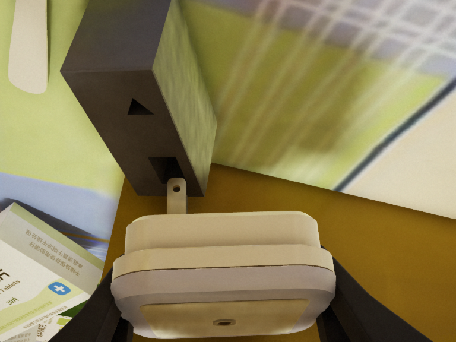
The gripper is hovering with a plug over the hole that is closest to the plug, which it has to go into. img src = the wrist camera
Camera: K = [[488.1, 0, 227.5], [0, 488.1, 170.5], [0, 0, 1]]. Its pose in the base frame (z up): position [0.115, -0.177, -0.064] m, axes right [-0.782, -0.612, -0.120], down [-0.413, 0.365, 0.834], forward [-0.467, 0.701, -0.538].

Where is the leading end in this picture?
[178, 186]
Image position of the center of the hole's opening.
[168, 171]
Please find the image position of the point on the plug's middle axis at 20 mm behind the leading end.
[177, 238]
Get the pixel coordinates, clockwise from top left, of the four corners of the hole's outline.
[147, 156], [175, 156], [187, 184], [161, 183]
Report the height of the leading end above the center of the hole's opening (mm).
4.2
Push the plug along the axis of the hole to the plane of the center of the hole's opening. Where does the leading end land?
[180, 177]
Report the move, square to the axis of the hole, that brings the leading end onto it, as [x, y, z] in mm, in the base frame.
[5.3, -0.2, 0.0]
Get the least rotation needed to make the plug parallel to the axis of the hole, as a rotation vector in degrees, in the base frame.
[-2, 10, 0]
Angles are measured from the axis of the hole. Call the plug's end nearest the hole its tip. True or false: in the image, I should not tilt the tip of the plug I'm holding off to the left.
True
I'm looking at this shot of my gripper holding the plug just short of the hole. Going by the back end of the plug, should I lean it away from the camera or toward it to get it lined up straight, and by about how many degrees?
Toward the camera, 2°
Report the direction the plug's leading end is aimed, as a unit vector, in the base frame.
[0.17, 0.04, -0.98]
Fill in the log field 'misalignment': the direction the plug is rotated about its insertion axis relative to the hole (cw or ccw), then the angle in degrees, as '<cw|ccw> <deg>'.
cw 11
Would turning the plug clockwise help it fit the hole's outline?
No.
